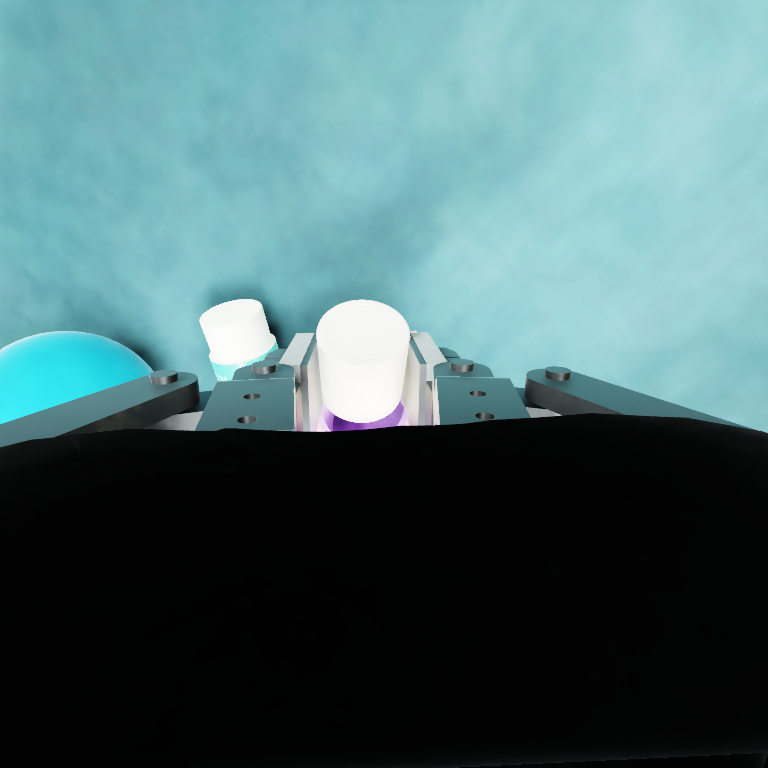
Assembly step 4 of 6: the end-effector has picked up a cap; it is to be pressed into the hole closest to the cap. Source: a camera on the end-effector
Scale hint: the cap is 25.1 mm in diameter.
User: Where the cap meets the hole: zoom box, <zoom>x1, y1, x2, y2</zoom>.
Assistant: <zoom>290, 290, 460, 460</zoom>
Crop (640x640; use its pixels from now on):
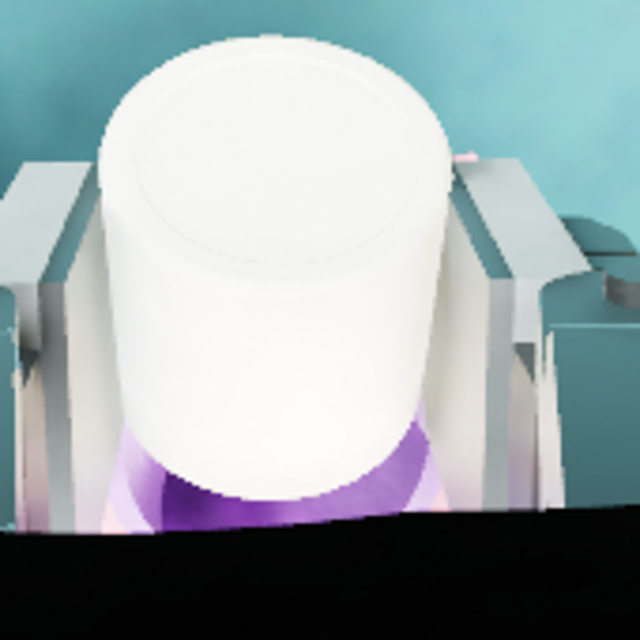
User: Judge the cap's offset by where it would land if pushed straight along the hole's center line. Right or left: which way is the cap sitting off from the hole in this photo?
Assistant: right
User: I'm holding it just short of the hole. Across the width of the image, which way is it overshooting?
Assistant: To the right.
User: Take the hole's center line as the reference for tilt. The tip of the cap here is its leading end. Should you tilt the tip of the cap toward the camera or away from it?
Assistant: away
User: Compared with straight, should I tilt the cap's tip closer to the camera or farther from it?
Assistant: Farther from the camera.
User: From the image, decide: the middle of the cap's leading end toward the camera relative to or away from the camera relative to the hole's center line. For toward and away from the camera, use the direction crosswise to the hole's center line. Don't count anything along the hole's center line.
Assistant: away
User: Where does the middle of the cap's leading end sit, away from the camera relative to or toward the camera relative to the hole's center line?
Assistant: away
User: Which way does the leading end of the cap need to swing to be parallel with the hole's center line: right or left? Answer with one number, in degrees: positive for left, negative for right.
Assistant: -13.1
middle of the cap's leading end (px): [268, 371]
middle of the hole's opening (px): [275, 434]
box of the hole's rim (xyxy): [122, 296, 429, 581]
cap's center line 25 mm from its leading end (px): [276, 163]
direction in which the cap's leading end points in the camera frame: [-0.06, 0.60, 0.80]
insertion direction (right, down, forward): [0.11, 0.42, 0.90]
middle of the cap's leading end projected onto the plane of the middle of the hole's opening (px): [275, 392]
